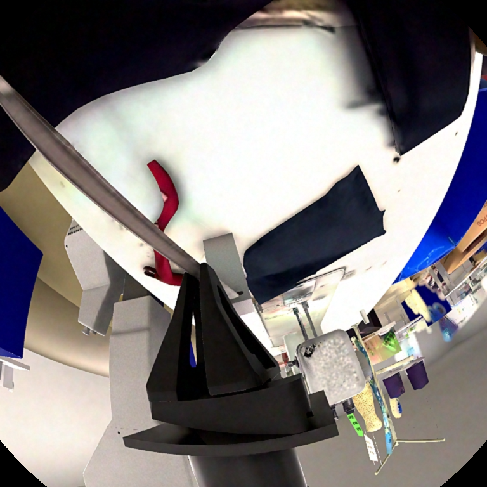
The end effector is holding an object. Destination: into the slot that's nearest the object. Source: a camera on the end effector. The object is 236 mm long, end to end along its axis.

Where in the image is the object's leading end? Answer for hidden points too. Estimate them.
[233, 297]

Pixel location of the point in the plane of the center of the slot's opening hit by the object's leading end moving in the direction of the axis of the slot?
[235, 302]

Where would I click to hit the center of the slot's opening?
[237, 293]

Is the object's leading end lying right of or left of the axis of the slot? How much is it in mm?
Left, 4 mm

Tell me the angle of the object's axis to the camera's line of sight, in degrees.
23°

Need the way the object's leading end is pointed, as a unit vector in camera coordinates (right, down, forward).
[0.28, 0.45, 0.85]

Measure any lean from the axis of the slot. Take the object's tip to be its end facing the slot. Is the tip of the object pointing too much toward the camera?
No

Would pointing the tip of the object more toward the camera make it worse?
No

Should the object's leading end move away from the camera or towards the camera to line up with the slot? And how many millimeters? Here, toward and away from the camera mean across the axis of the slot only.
Away, 8 mm

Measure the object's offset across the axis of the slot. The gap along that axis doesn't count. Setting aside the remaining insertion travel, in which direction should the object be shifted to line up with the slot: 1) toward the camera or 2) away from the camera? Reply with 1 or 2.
2

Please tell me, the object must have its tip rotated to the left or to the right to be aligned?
To the left.

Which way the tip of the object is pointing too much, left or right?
It points too much to the right.

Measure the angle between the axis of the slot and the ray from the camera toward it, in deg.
27°

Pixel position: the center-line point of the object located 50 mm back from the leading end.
[211, 281]
